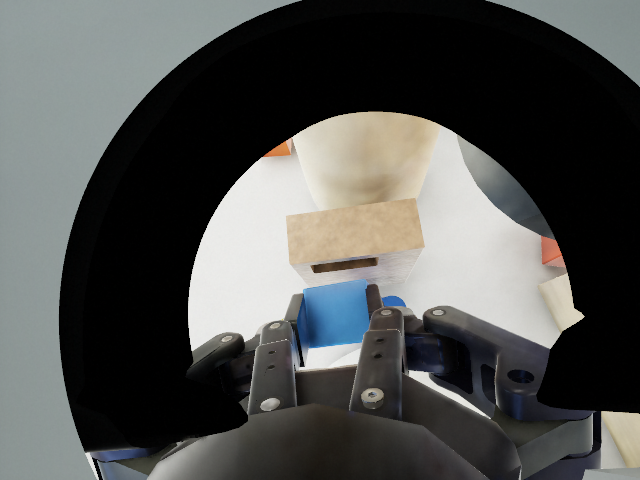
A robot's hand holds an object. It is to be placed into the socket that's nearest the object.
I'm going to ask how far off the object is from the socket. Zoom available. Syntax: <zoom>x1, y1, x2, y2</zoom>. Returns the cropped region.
<zoom>270, 230, 420, 380</zoom>
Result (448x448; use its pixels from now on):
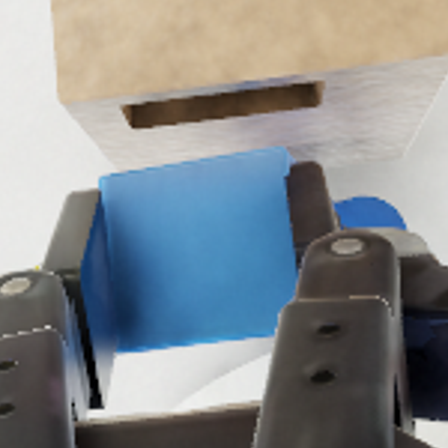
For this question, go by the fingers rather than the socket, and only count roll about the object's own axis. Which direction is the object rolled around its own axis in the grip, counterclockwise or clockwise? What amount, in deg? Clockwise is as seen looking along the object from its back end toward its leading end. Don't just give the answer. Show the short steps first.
Across its leading end, its midline runs from (108, 179) to (291, 150)
Square in the fingers, that would run from (105, 177) to (292, 152)
So it's rolled about 8° counterclockwise
Answer: 8° counterclockwise
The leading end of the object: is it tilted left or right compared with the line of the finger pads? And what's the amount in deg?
0°
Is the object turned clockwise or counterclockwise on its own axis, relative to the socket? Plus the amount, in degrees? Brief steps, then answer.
Across its leading end, its midline runs from (108, 179) to (291, 150)
Matched to the socket, that would run from (105, 177) to (292, 152)
So it's rolled about 9° counterclockwise
Answer: 9° counterclockwise
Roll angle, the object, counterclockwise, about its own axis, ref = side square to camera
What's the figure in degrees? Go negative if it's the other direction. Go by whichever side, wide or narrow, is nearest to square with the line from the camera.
12
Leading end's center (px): (198, 165)
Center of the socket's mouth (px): (223, 106)
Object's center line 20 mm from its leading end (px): (212, 281)
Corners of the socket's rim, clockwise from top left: (116, 105), (325, 79), (322, 106), (132, 130)
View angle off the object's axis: 81°
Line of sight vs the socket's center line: 77°
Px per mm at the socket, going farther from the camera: 1.3
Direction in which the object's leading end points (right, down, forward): [-0.11, -0.95, 0.29]
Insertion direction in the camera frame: [-0.10, -0.95, 0.31]
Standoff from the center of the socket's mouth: 11.9 mm
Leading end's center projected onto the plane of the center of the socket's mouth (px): (190, 99)
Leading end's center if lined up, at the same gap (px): (231, 169)
